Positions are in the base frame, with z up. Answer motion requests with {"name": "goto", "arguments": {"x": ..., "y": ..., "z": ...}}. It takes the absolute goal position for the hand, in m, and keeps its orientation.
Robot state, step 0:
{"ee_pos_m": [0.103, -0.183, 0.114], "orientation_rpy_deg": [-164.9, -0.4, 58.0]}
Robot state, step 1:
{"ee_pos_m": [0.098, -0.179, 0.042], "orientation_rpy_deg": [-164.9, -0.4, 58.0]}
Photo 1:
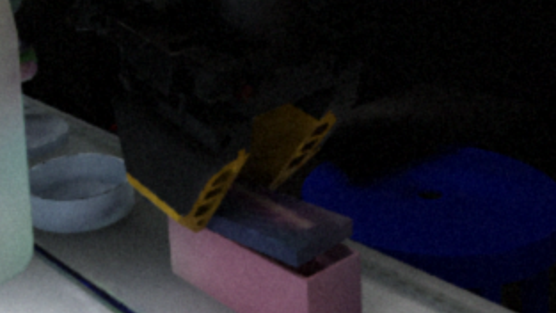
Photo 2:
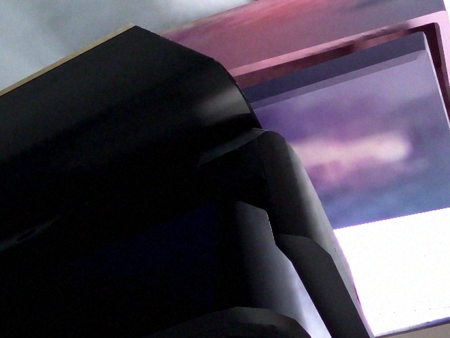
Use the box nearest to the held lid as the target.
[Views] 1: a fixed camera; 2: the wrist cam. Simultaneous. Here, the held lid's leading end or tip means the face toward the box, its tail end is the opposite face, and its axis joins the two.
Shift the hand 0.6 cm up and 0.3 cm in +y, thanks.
{"name": "goto", "arguments": {"x": 0.098, "y": -0.176, "z": 0.048}}
